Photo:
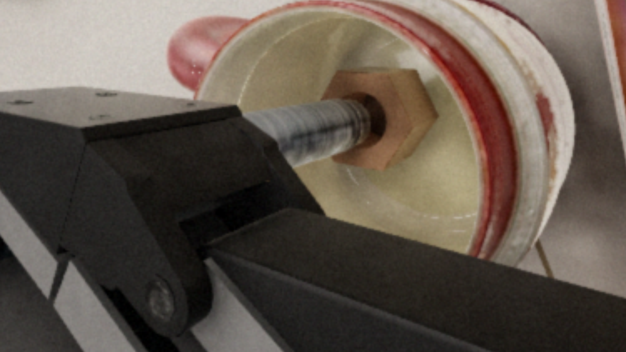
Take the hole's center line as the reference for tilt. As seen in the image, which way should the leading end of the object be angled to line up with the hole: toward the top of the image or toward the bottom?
top
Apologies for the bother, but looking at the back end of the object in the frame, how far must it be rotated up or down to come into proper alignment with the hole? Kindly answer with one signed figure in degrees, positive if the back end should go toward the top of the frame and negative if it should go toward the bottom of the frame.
-2°
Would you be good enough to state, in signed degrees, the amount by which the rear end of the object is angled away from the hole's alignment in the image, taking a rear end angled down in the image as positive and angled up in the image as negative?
-2°
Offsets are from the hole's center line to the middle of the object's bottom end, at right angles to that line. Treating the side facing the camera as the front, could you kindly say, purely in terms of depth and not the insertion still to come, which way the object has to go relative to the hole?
Toward the front
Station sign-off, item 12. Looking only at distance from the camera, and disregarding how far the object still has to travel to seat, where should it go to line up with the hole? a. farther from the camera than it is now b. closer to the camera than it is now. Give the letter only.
b
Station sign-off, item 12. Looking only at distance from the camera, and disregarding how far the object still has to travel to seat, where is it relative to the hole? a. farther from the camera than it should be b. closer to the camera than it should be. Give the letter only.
a
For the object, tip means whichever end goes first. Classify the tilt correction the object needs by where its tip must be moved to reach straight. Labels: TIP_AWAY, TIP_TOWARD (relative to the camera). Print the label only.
TIP_AWAY
